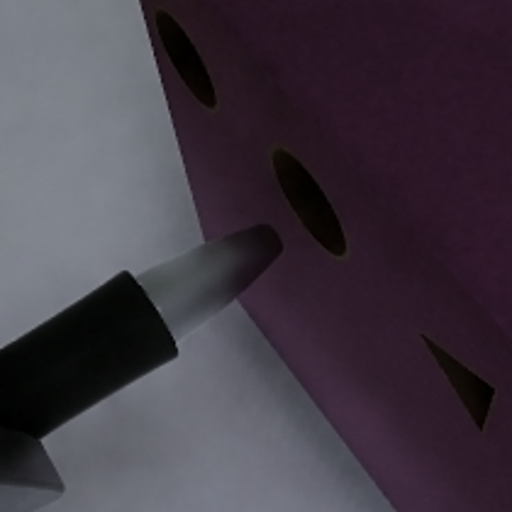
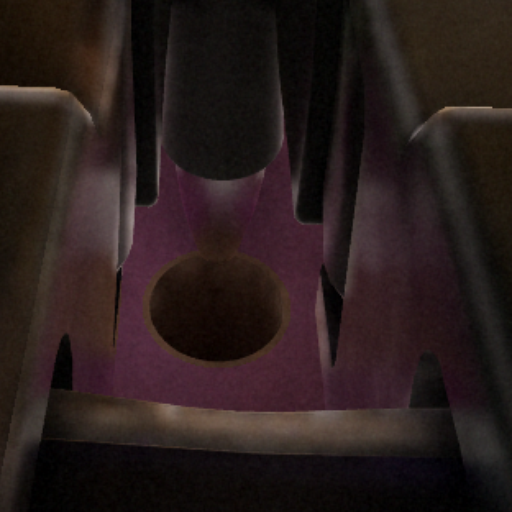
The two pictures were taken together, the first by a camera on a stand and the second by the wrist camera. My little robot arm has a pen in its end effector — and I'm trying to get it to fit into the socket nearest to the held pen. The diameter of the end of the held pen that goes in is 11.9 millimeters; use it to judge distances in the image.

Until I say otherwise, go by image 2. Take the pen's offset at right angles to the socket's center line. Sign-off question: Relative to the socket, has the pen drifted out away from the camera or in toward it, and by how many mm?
Out away from the camera, 4 mm
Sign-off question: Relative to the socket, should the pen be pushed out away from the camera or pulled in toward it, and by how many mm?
In toward the camera, 4 mm
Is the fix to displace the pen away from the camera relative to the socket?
No
